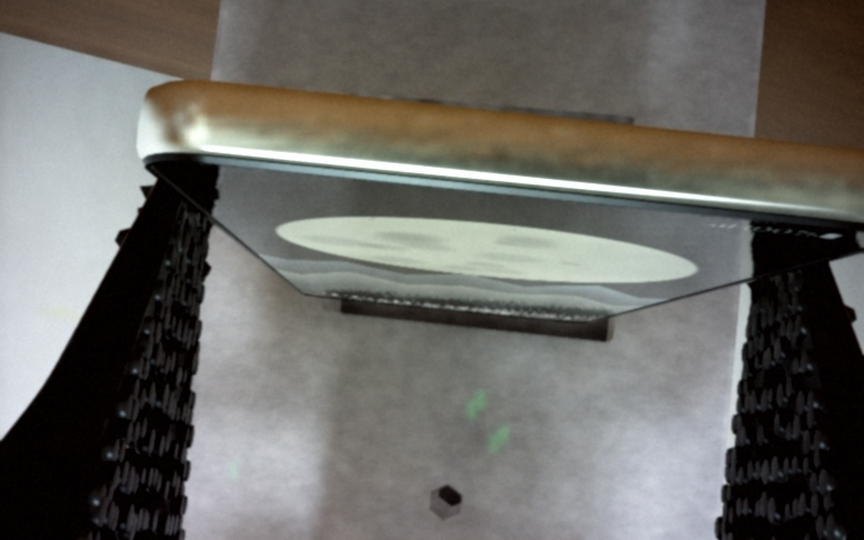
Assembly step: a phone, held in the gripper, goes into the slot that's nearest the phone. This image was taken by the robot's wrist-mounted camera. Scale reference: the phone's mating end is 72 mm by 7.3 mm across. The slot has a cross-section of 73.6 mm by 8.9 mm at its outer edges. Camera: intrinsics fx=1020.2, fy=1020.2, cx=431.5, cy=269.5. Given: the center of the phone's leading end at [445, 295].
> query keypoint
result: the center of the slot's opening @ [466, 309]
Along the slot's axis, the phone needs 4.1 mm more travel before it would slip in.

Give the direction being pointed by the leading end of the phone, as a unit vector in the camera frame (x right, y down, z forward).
[-0.04, 0.10, 0.99]

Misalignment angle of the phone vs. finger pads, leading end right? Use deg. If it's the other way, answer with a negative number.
-1

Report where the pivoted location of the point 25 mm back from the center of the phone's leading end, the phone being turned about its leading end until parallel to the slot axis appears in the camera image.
[434, 288]

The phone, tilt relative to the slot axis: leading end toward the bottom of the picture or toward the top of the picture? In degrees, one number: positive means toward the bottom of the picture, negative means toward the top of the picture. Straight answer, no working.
1

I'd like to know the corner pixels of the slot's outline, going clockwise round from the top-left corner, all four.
[325, 276], [616, 306], [612, 342], [321, 311]

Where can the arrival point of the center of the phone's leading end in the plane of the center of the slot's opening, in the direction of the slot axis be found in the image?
[446, 296]

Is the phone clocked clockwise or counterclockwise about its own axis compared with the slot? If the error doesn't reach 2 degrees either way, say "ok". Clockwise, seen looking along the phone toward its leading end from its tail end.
ok

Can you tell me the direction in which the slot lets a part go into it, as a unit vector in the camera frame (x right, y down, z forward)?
[0.10, 0.09, 0.99]

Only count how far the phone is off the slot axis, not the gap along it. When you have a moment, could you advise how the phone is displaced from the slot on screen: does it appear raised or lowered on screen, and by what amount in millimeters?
Raised, 3.1 mm
